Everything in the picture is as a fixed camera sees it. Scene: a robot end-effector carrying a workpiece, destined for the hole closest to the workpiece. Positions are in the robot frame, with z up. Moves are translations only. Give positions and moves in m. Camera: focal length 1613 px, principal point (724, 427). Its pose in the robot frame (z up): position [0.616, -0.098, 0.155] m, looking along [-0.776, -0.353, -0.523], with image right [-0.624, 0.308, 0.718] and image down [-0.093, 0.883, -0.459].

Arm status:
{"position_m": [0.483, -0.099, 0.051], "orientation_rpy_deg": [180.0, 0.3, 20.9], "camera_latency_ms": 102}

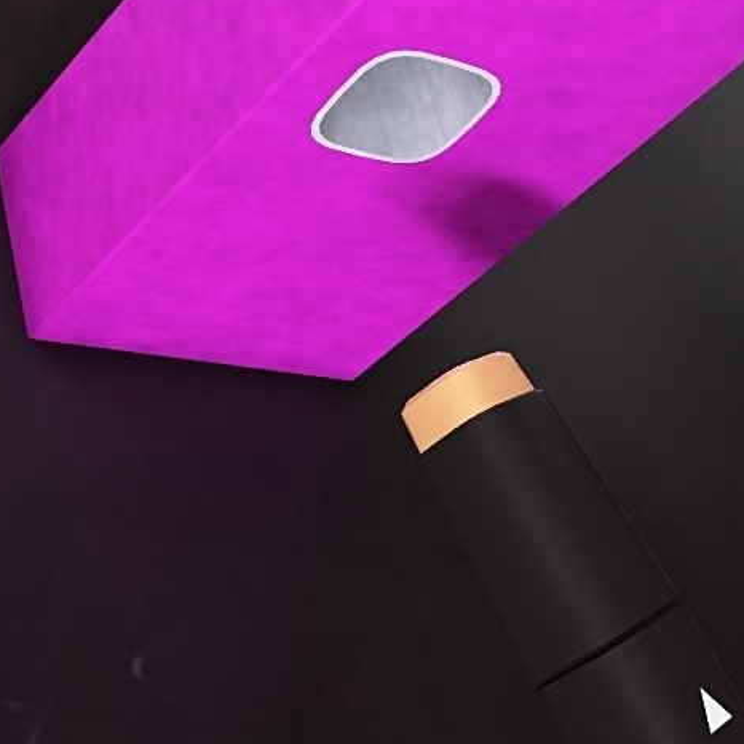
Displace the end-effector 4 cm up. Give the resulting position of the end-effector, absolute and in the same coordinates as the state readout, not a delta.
[0.483, -0.099, 0.091]
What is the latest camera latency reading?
102 ms
